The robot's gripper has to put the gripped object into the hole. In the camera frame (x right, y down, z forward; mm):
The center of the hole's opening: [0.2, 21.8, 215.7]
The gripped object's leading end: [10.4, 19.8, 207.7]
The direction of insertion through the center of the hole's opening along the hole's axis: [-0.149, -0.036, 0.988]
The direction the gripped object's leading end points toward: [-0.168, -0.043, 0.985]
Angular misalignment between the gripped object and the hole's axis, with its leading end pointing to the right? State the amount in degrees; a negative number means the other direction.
-1
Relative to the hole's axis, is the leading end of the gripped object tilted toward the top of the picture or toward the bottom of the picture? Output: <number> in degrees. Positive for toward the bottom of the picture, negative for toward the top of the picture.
0
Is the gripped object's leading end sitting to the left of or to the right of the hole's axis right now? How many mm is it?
Right, 9 mm
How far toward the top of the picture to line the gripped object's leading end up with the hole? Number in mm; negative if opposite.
-2
